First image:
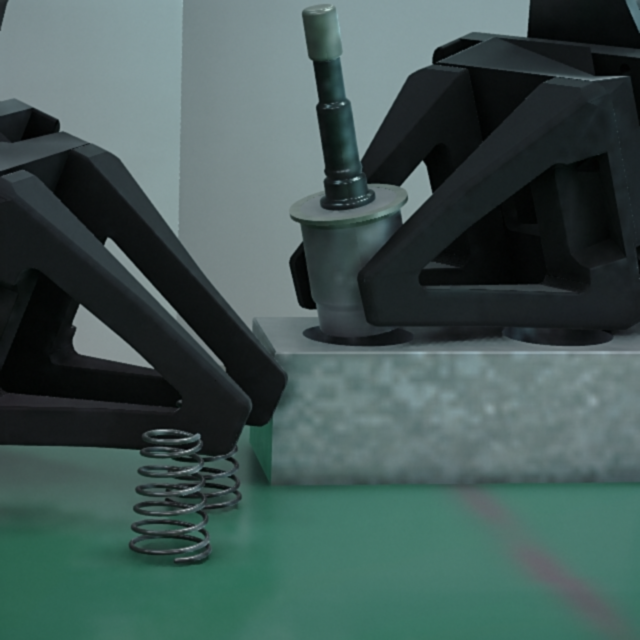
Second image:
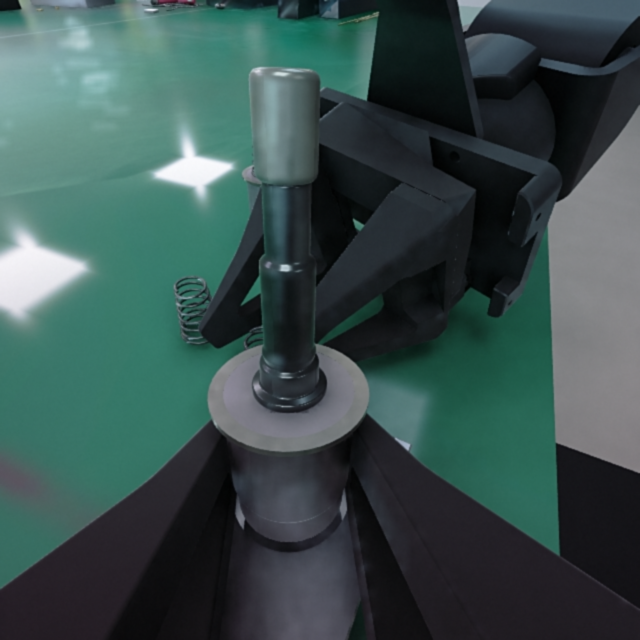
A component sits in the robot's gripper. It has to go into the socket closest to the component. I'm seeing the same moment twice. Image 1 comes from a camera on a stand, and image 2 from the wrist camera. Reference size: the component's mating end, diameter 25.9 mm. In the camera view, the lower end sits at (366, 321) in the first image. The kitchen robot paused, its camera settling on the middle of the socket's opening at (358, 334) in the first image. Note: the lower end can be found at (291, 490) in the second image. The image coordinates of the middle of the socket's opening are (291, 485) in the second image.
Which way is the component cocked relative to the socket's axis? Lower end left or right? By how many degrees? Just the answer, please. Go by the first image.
10° right

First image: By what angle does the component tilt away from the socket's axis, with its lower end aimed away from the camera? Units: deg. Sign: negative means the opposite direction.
8

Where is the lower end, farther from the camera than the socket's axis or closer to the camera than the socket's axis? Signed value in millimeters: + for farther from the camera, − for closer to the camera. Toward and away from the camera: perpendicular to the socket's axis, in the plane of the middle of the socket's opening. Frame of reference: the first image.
1.5

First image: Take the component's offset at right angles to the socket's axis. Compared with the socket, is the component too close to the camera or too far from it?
Too far

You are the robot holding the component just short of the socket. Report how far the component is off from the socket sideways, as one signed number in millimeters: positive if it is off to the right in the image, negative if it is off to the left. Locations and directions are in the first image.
+1.9 mm

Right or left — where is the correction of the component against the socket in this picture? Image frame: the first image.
Left
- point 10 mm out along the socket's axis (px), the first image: (359, 296)
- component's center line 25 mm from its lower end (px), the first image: (352, 230)
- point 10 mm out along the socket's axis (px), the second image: (291, 467)
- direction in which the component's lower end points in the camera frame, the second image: [-0.03, 0.85, 0.52]
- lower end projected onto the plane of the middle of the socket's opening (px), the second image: (291, 495)
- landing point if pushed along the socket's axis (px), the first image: (365, 333)

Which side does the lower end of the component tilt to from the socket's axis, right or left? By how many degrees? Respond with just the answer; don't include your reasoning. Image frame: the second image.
1° left

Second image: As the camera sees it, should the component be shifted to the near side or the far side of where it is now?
the far side

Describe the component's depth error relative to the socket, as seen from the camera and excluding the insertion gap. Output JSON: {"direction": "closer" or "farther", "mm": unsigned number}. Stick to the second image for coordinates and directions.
{"direction": "closer", "mm": 2.4}

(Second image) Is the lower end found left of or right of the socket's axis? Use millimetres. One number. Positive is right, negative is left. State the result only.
-0.2

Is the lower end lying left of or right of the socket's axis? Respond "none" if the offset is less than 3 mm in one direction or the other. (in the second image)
none
